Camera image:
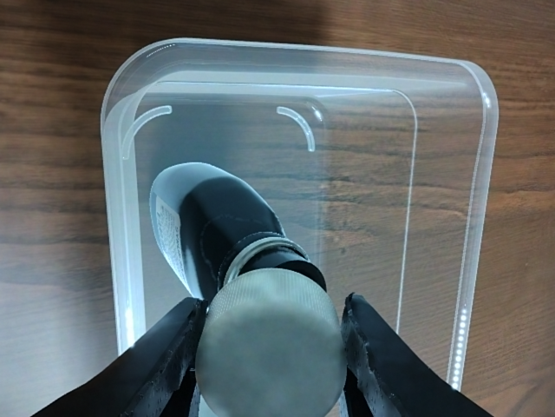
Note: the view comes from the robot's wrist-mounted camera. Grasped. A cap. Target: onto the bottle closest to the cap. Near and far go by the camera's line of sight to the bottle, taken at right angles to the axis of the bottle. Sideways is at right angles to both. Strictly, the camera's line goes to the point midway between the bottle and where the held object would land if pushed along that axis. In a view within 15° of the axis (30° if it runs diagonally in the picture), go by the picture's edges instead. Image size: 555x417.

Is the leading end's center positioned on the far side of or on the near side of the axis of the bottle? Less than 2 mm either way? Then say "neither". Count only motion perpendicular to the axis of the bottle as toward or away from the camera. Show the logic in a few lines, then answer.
Leading end at (272, 330), bottle at (290, 302)
Gap along the axis ≈ 18.0 mm
Pushed straight on, it lands at (240, 297)
Its miss has a component of 40.5 px to the near side
Scale that way ≈ 3.04 px/mm
Offset = 40.5 / 3.04 = 13.3 mm
So: Near side

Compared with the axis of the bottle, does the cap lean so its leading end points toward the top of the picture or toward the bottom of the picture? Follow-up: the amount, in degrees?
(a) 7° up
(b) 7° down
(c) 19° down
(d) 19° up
d

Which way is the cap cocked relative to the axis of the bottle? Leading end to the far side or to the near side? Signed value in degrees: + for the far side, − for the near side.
20
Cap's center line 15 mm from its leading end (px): (270, 371)
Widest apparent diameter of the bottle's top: 89 px
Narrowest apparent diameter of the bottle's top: 68 px
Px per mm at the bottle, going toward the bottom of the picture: 3.7
